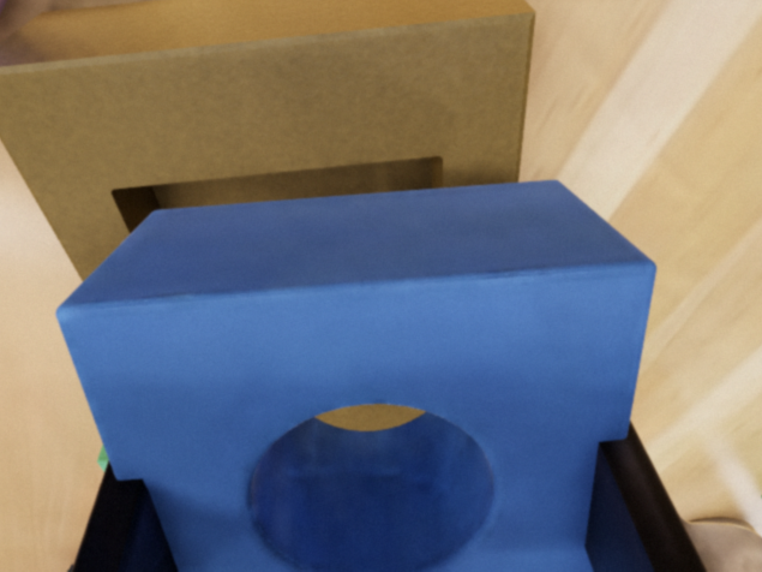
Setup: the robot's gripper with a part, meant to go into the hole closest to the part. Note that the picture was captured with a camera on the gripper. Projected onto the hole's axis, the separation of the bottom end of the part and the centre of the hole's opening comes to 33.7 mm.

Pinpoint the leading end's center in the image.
(370, 362)

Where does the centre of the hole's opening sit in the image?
(303, 296)

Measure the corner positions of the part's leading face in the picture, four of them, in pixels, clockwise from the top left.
(150, 208), (560, 177), (533, 477), (227, 502)

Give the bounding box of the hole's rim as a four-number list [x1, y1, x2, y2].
[108, 155, 443, 395]

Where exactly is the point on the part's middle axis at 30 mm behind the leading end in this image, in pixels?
(376, 467)

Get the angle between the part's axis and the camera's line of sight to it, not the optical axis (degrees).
35°

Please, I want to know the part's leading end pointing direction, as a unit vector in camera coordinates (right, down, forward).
[-0.05, -0.45, 0.89]

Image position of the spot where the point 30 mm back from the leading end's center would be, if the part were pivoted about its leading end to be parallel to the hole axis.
(379, 495)

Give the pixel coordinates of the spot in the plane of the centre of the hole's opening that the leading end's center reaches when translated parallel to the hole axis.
(364, 263)

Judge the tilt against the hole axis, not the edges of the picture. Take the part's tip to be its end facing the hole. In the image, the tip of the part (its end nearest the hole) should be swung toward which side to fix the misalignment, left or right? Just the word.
left

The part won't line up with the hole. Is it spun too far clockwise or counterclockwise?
It's spun 2° too far clockwise.

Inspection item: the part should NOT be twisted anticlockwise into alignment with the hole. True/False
False

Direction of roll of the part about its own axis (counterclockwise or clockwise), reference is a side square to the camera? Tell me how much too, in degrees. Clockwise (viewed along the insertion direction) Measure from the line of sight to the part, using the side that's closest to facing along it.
Counterclockwise, 1°

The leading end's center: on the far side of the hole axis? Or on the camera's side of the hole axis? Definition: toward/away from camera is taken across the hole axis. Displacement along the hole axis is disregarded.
Camera's side

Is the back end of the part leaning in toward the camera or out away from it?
toward

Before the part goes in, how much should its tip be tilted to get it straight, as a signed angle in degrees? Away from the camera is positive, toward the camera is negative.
-14°

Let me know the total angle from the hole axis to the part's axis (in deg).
14°
